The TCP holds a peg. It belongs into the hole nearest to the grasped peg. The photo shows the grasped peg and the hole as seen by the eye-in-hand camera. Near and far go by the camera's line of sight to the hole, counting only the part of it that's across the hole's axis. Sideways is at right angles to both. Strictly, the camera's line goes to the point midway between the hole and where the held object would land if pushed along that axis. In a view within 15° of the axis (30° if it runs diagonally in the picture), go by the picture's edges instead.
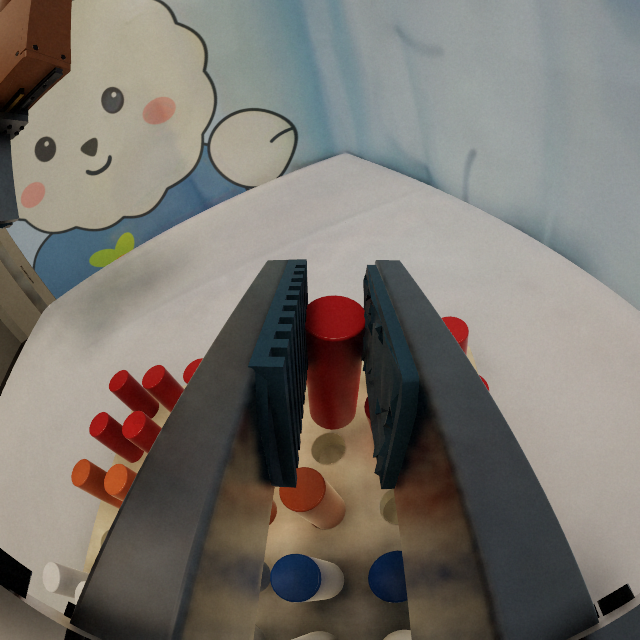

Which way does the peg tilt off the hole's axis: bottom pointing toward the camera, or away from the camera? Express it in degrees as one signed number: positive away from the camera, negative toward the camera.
7
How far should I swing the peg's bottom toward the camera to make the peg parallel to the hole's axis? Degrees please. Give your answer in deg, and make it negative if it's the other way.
7
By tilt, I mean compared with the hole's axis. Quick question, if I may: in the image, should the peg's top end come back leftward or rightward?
It should come back 13° leftward.
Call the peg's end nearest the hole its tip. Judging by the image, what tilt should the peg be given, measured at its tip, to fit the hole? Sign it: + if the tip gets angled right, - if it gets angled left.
13°
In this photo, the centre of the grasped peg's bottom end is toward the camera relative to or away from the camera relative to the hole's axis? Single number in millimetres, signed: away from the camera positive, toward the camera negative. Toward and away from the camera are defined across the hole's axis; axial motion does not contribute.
-6.1
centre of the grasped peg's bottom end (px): (332, 410)
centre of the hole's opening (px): (328, 448)
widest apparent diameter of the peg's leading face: 46 px
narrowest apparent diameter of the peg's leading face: 39 px
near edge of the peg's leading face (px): (343, 428)
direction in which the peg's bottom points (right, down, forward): [0.02, 0.72, 0.69]
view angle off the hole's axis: 28 degrees
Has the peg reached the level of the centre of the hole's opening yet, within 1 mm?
no
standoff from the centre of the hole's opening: 32.2 mm
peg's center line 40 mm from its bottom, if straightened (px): (289, 319)
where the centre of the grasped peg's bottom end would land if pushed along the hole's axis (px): (352, 449)
